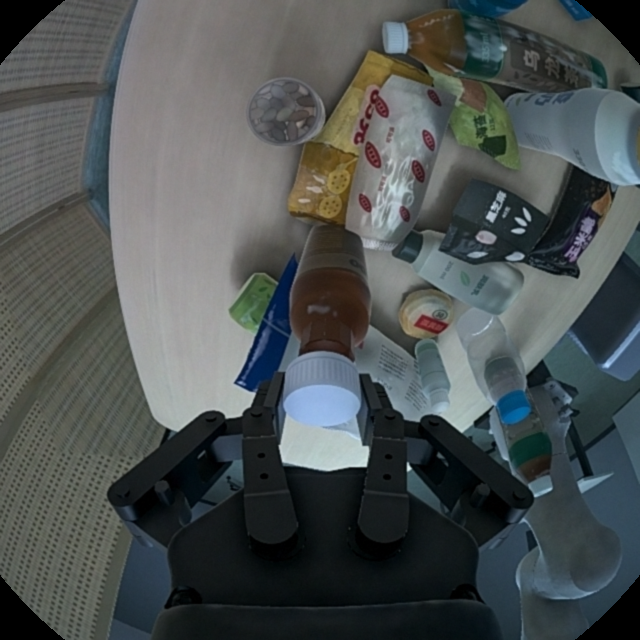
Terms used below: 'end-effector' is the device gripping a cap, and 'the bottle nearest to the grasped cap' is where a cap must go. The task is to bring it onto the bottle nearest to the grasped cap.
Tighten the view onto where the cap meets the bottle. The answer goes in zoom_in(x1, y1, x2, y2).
zoom_in(250, 310, 380, 440)
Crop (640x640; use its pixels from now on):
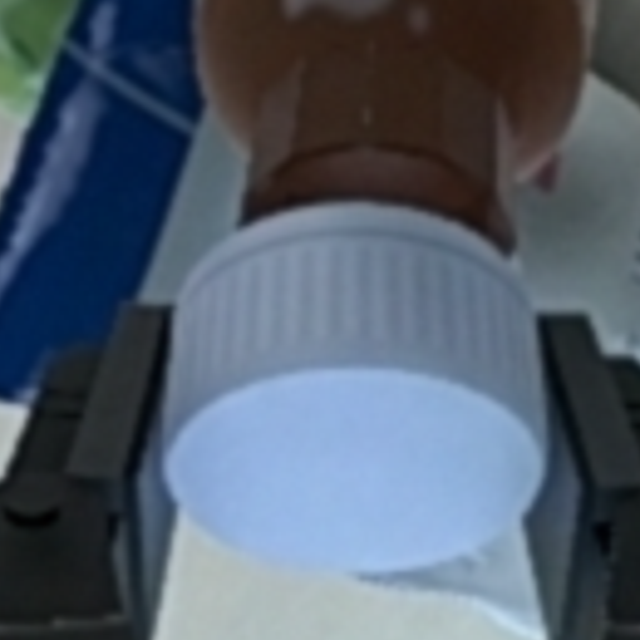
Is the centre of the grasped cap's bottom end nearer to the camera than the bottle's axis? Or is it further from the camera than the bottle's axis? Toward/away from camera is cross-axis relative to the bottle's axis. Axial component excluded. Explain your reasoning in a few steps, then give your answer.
Leading end at [354, 322], bottle at [374, 243]
Gap along the axis ≈ 14.9 mm
Pushed straight on, it lands at [363, 224]
Its miss has a component of 18.4 px nearer to the camera
Scale that way ≈ 5.91 px/mm
Offset = 18.4 / 5.91 = 3.1 mm
=> nearer
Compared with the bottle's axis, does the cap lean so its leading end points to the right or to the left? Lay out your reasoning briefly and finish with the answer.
Leading end at [354, 322]
20 mm back along its center line: [354, 475]
If it were straight, that would be at [339, 475]
The difference has a component of 15.3 px to the right
At about 10.17 px/mm, that's 15.3 / 10.17 = 1.5 mm
Its back end leans asin(1.5 / 20) = 4° that way, so its leading end points to the left
=> left
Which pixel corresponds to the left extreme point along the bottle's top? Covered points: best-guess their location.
[234, 230]
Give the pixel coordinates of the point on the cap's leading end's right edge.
[530, 326]
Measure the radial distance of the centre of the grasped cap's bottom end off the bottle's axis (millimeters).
3.4 mm
